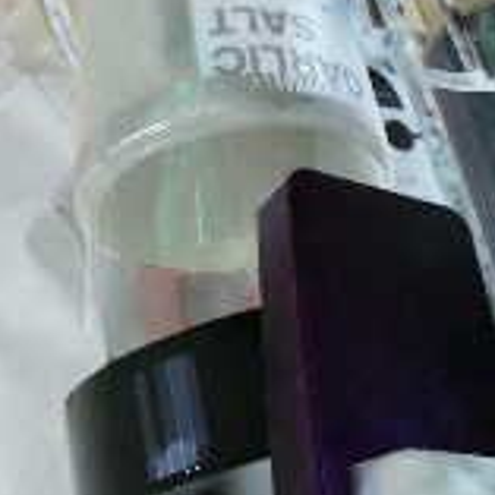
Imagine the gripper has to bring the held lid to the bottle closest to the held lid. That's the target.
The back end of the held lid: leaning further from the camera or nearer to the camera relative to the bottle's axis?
further

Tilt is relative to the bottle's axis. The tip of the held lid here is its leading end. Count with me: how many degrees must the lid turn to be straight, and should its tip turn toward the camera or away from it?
5 degrees, away from the camera.

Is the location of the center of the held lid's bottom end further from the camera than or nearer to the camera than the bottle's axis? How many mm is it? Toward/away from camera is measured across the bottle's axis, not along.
0.1 mm nearer

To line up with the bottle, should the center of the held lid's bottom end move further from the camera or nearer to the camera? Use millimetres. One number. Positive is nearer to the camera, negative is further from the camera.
-0.1

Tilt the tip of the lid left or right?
Right

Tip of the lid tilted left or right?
Left
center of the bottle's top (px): [237, 209]
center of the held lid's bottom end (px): [259, 366]
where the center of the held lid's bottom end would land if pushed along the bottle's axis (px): [239, 208]
